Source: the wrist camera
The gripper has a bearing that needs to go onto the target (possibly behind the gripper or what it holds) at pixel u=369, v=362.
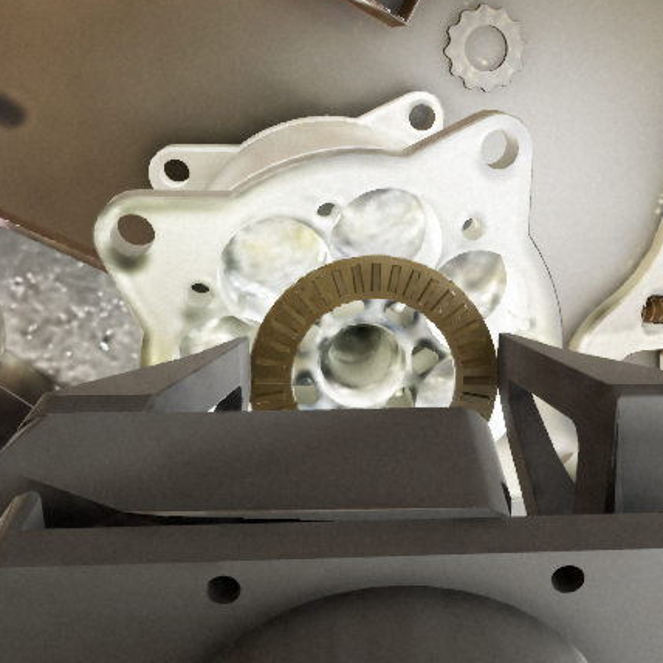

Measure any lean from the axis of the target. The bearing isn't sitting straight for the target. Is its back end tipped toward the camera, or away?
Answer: Toward
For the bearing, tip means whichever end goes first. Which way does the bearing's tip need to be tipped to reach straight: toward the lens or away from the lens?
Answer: Toward the lens, by 8°.
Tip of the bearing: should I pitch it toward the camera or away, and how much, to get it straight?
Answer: Toward, 8°
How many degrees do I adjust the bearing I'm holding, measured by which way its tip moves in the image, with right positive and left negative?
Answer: -6°
